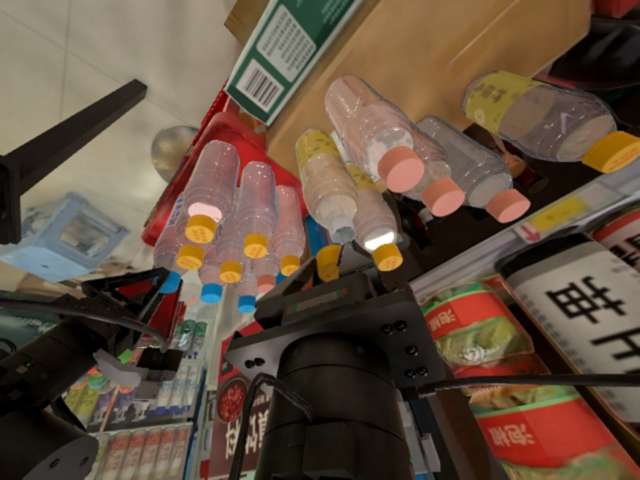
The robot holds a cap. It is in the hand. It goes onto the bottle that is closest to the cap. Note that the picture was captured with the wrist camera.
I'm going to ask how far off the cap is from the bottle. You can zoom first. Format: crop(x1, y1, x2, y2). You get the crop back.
crop(280, 210, 380, 310)
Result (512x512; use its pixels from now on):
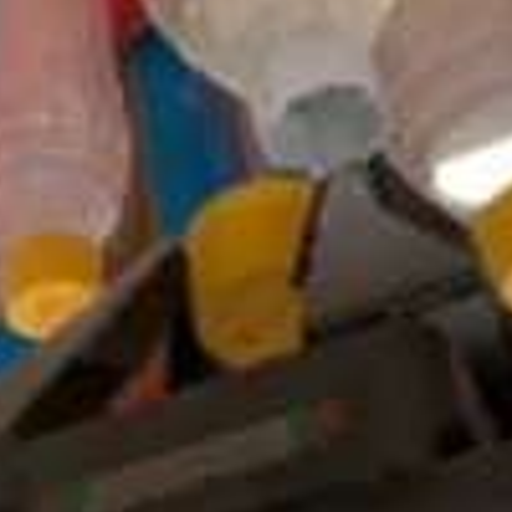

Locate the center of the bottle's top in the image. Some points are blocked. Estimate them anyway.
(325, 132)

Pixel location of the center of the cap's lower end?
(274, 239)

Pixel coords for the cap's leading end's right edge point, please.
(361, 220)

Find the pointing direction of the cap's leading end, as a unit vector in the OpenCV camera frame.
[-0.06, -0.70, 0.71]

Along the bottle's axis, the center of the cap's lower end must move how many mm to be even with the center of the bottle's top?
20 mm

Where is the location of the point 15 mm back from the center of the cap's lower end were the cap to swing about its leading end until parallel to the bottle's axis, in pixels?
(292, 308)

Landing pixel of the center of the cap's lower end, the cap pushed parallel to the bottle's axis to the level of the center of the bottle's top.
(252, 156)

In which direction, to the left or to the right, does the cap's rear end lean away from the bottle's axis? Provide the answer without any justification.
Left

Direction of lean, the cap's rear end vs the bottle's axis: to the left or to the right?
Left

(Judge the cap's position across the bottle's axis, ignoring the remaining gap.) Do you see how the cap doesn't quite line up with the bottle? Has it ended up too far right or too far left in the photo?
It's ended up too far left.

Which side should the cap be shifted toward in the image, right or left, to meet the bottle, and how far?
Right, 14 mm

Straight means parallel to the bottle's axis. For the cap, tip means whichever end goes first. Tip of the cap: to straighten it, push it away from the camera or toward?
Toward

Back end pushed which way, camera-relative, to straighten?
Away from the camera.
